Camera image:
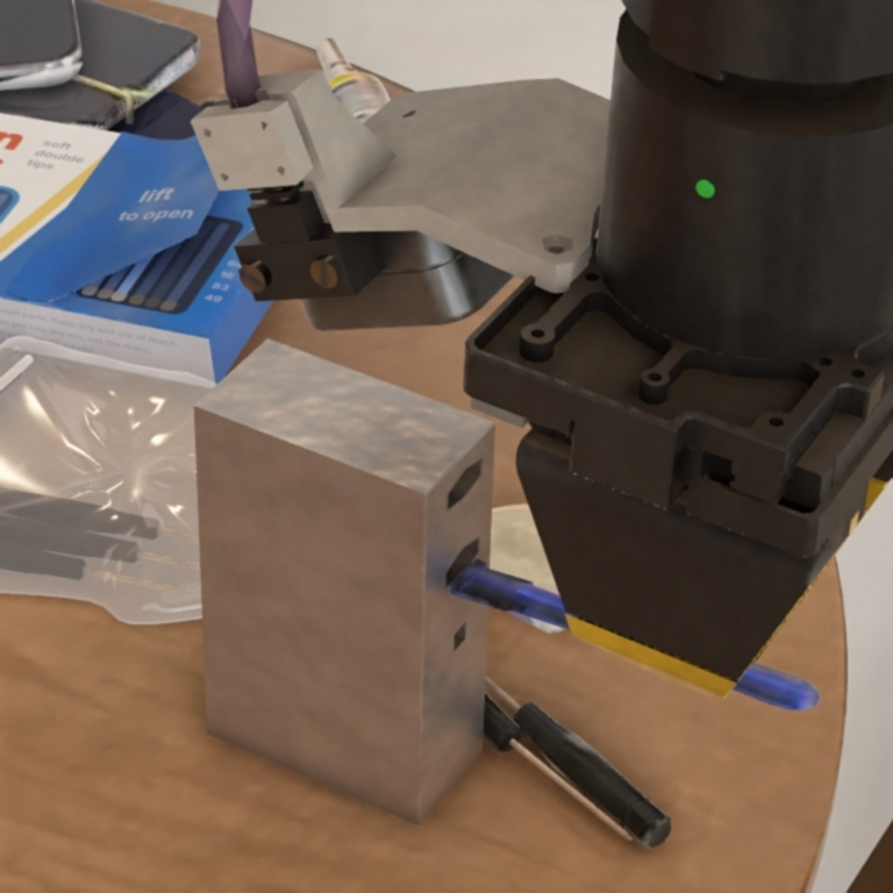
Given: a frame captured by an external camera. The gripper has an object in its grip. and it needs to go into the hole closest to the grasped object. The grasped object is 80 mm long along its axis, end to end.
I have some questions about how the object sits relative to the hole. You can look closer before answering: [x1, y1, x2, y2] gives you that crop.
[410, 520, 590, 700]
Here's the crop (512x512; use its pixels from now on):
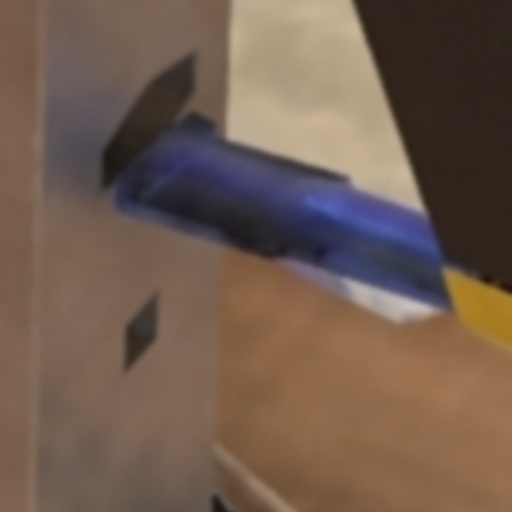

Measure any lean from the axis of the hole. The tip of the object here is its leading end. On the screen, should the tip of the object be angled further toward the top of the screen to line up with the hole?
Yes

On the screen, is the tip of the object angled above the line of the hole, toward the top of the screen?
No

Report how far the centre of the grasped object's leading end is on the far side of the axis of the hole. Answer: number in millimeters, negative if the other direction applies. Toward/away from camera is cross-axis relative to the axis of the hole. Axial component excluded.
1.5

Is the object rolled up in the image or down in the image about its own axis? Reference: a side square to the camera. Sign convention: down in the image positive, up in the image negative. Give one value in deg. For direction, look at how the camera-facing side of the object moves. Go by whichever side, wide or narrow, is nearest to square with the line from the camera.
35.9
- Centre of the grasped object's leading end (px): [151, 159]
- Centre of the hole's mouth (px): [147, 119]
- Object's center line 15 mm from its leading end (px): [332, 221]
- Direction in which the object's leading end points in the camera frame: [-0.86, -0.28, 0.42]
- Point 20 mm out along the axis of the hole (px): [390, 213]
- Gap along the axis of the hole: 0.8 mm
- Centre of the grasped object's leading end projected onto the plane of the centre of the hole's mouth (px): [141, 156]
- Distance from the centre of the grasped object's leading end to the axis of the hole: 3.0 mm
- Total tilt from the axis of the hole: 3.4 degrees
